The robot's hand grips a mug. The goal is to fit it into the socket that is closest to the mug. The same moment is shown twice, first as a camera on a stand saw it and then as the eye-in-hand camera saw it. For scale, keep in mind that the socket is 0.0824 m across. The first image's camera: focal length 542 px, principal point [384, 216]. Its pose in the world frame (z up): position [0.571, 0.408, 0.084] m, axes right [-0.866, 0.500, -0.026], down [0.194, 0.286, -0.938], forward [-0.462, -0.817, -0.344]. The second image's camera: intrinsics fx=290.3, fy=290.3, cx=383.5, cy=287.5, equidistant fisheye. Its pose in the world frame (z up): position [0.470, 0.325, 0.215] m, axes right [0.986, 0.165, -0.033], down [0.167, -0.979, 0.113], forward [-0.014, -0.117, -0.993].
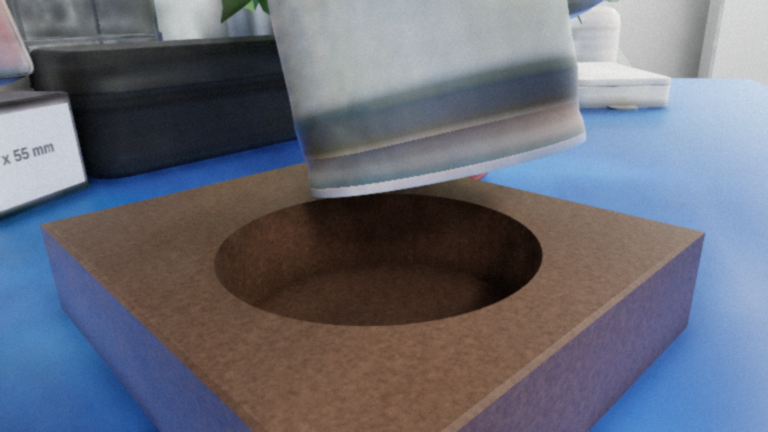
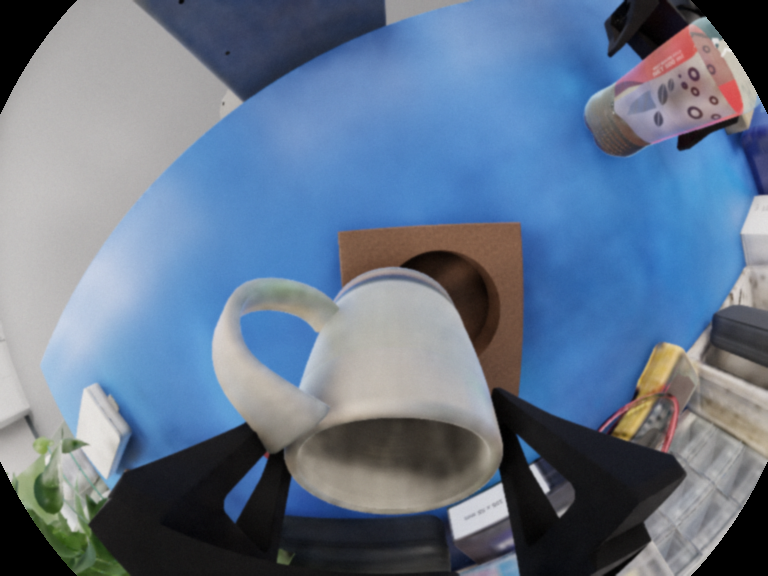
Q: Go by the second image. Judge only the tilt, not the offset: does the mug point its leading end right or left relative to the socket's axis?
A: left
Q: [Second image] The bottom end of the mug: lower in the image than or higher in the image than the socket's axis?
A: lower
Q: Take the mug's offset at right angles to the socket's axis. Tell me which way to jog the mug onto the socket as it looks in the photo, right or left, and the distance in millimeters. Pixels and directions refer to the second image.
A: Right, 32.0 millimeters
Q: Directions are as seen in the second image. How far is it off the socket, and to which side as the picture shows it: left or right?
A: 32.0 mm to the left
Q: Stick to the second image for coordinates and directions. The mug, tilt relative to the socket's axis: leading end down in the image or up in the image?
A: up
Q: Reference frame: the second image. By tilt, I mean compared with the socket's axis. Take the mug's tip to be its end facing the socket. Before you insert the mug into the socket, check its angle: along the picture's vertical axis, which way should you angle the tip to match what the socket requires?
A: Down
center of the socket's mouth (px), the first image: [378, 241]
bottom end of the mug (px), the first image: [443, 164]
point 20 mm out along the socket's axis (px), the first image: [375, 167]
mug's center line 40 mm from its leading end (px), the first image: [417, 27]
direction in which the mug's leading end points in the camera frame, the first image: [0.21, 0.96, 0.16]
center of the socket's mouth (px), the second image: [441, 313]
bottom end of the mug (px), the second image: [392, 330]
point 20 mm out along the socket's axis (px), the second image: [447, 320]
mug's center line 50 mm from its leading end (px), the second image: [395, 382]
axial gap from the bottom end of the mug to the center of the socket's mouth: 13.3 mm
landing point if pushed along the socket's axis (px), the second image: [392, 325]
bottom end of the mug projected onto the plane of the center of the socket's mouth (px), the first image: [443, 206]
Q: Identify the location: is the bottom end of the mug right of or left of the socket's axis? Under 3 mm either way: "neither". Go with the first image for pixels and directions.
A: right
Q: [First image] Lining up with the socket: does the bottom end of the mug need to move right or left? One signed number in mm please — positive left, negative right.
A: 18.5
